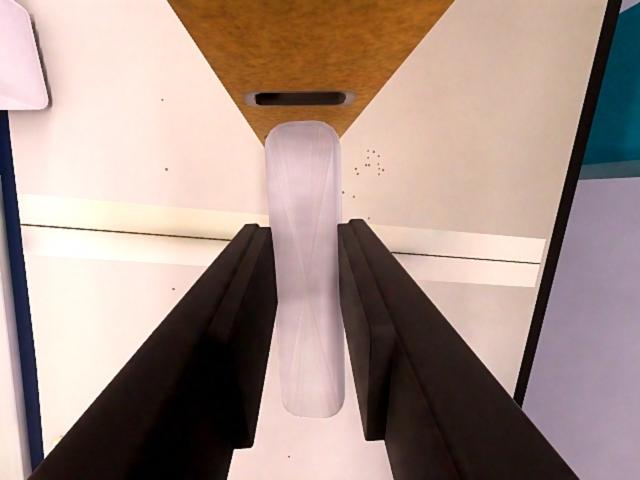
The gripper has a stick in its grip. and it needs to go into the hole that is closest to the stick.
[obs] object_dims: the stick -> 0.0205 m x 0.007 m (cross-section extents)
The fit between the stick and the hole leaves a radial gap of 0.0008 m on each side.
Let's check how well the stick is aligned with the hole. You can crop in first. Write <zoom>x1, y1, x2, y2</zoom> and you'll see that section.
<zoom>150, 20, 470, 340</zoom>
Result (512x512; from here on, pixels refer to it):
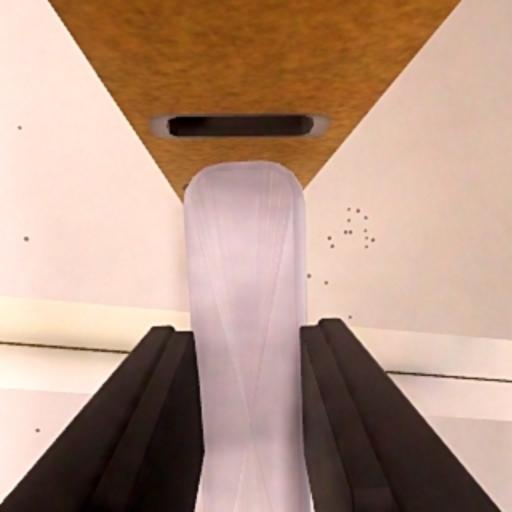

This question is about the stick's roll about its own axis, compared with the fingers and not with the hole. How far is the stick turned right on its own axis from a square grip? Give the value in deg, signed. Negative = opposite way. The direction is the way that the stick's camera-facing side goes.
-7

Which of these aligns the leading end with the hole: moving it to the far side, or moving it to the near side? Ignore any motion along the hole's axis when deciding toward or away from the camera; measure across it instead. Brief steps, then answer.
Leading end at [242, 162], hole at [241, 126]
Gap along the axis ≈ 3.8 mm
Pushed straight in, it lands at [241, 137]
Its miss has a component of 10.9 px to the far side
Scale that way ≈ 2.15 px/mm
Offset = 10.9 / 2.15 = 5.1 mm
Final answer: Near side

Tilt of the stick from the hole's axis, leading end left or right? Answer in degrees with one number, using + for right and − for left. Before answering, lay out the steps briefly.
Leading end at [242, 162]
50 mm back along its center line: [254, 450]
If it were straight, that would be at [256, 449]
The difference has a component of 2.1 px left
At about 5.41 px/mm, that's 2.1 / 5.41 = 0.4 mm
Its rear end leans asin(0.4 / 50) = 0° that way
Final answer: 0

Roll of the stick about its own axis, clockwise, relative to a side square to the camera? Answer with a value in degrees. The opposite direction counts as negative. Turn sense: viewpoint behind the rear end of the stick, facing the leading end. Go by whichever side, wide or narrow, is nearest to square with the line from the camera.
-8

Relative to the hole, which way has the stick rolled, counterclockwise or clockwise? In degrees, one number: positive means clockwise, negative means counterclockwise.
-11

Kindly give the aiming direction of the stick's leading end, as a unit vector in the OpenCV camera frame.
[-0.03, -0.98, -0.17]

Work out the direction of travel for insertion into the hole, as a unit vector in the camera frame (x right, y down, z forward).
[-0.04, -0.98, -0.18]

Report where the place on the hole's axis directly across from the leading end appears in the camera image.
[242, 153]

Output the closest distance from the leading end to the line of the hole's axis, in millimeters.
5.1
